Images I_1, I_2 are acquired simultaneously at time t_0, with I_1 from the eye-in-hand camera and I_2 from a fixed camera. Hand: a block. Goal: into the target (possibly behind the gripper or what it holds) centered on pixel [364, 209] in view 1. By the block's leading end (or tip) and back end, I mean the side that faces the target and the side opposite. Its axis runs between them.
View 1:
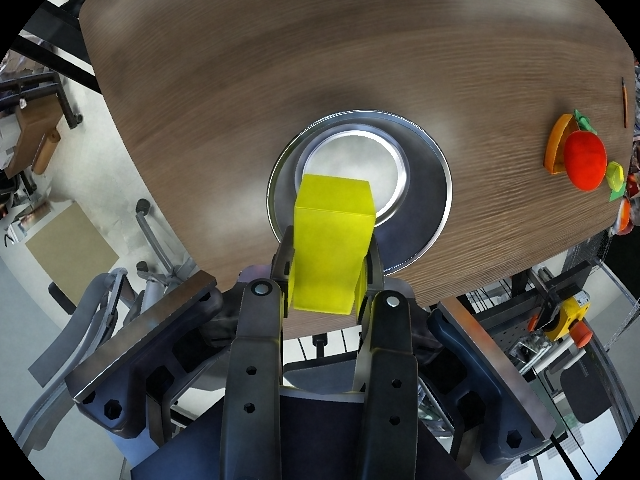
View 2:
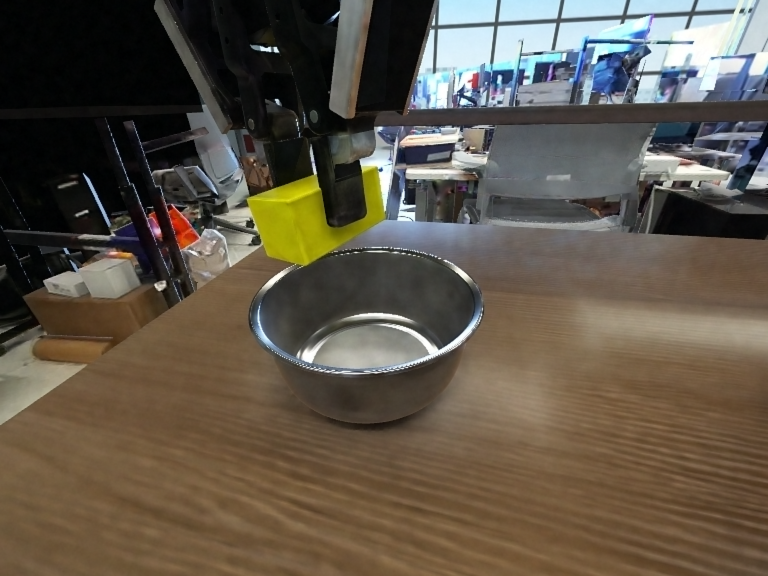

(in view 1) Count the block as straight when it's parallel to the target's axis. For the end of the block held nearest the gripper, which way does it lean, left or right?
left

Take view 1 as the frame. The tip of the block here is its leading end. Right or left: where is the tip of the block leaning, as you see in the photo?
right

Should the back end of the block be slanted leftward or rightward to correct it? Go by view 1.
It should be slanted rightward.

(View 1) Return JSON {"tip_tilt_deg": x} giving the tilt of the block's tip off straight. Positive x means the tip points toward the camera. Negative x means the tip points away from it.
{"tip_tilt_deg": 2}

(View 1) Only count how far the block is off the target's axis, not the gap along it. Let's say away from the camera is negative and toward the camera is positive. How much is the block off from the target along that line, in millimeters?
+7.4 mm

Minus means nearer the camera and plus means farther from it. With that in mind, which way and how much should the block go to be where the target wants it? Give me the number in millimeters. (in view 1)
+7.4 mm

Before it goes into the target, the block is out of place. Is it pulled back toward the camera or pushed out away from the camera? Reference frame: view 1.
Pulled back

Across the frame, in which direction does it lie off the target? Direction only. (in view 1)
left

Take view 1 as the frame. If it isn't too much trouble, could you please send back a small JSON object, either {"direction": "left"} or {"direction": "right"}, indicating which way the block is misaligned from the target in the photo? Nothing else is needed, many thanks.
{"direction": "left"}
